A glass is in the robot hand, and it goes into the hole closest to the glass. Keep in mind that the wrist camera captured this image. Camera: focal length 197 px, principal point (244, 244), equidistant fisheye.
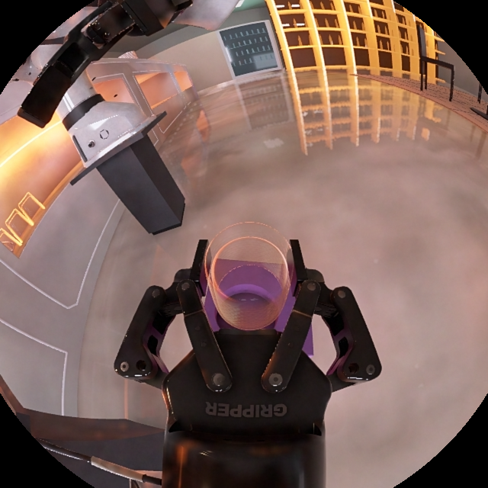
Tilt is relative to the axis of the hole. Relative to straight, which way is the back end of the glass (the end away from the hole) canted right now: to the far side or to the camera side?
Camera side

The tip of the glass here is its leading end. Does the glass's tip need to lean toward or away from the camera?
It needs to lean toward the camera.

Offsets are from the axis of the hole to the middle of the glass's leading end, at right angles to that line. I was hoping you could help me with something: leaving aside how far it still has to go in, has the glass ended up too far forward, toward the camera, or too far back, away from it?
back

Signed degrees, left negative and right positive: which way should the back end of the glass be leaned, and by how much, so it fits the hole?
+2°

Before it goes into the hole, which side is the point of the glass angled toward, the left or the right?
It's angled toward the right.

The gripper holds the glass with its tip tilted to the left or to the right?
The tip is tilted to the right.
